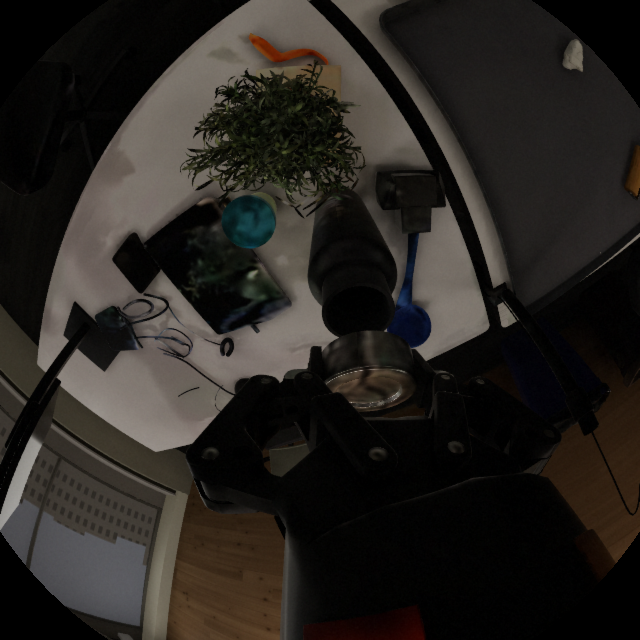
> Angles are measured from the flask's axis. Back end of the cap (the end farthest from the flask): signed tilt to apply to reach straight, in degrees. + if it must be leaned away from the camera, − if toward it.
-9°

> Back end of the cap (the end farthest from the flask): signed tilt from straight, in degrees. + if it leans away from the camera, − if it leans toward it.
9°

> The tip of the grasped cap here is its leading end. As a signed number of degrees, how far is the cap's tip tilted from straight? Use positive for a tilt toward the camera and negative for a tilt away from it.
+9°

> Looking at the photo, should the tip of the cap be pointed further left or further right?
It should be pointed further left.

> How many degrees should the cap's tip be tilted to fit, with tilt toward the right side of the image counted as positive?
-3°

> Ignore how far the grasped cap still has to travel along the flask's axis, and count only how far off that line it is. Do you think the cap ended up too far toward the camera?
No
